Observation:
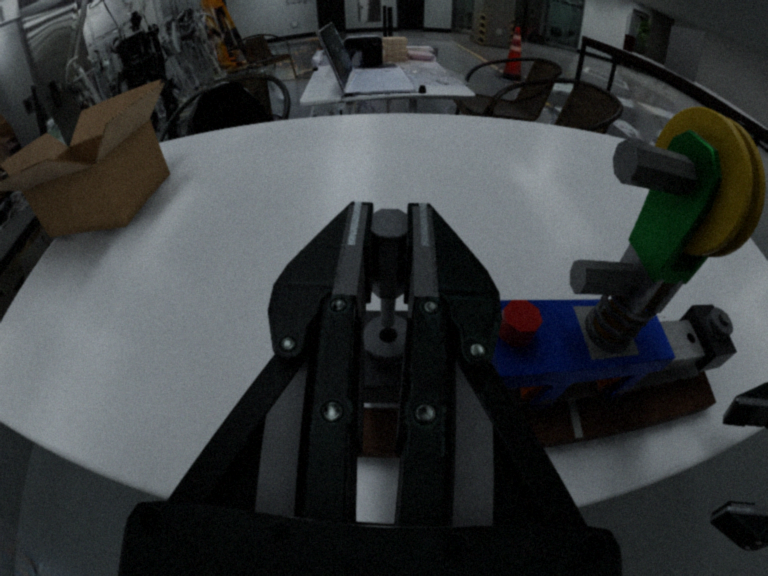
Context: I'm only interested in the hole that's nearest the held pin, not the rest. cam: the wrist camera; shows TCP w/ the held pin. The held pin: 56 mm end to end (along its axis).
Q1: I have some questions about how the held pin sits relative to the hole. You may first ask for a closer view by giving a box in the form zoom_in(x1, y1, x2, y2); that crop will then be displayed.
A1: zoom_in(340, 250, 450, 360)
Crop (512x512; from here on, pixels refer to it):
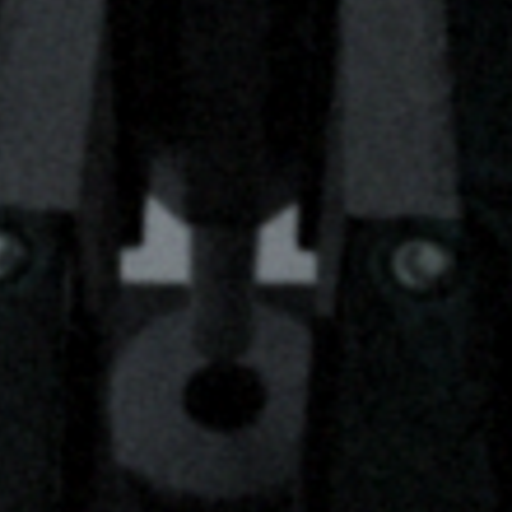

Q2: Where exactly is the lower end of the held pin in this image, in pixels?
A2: [221, 340]

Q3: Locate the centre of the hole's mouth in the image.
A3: [224, 396]

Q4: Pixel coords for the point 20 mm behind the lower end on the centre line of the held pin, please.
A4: [224, 207]

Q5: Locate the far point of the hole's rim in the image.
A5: [224, 366]

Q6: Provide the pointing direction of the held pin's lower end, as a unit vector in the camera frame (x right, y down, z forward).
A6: [0.00, 0.64, 0.77]

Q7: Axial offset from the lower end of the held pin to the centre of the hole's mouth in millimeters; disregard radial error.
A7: 13 mm

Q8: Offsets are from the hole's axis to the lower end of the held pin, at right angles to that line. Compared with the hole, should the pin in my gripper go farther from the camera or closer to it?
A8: It should go farther from the camera.

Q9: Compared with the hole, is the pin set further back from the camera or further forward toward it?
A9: Further forward

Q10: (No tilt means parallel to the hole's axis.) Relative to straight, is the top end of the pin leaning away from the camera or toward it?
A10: It leans 1.6 degrees toward the camera.

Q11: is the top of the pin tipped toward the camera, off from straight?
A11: yes

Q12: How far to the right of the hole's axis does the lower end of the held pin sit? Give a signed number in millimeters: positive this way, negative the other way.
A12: 0

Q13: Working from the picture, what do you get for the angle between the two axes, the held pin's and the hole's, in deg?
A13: 2.1
